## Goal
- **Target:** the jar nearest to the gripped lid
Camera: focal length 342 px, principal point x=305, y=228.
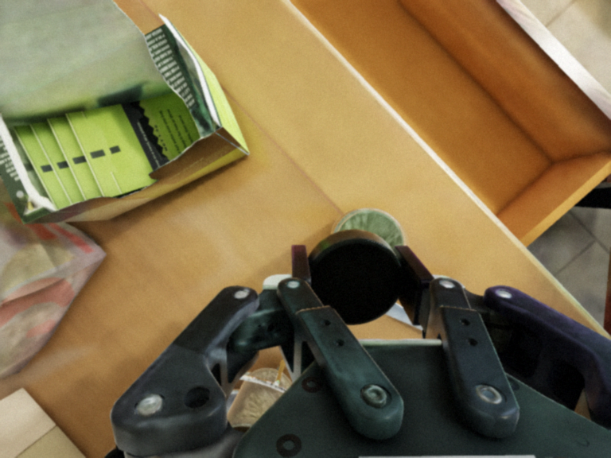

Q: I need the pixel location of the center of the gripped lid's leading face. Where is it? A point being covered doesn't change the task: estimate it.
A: x=350, y=272

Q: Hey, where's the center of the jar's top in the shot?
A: x=369, y=245

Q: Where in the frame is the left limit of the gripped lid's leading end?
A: x=304, y=273

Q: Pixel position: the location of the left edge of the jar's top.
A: x=336, y=245

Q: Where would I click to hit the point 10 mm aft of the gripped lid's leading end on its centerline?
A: x=354, y=282

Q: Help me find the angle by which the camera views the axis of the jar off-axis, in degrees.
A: 8

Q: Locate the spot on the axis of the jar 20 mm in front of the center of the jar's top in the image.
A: x=374, y=248

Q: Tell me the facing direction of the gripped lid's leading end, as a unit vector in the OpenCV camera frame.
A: [-0.04, -0.36, 0.93]

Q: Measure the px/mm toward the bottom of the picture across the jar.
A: 1.8

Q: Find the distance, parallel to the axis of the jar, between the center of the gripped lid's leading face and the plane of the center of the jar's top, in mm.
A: Hard to tell when looking along the axis: roughly 18 to 38 mm. A side view would help.

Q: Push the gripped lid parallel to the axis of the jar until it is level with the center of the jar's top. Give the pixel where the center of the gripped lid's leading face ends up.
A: x=347, y=263

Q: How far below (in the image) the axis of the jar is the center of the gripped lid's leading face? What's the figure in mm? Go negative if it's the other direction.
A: 10.7

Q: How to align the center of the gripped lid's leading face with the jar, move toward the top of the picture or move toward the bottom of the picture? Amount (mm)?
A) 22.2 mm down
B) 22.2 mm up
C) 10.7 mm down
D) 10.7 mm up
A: D

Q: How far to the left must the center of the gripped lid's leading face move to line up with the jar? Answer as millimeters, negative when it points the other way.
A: -12.3

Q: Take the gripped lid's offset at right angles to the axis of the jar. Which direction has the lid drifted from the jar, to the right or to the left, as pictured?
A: It has drifted to the left.

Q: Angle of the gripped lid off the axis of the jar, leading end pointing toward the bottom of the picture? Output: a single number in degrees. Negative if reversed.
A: -19

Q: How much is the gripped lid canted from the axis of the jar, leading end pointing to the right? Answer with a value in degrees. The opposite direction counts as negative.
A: -6
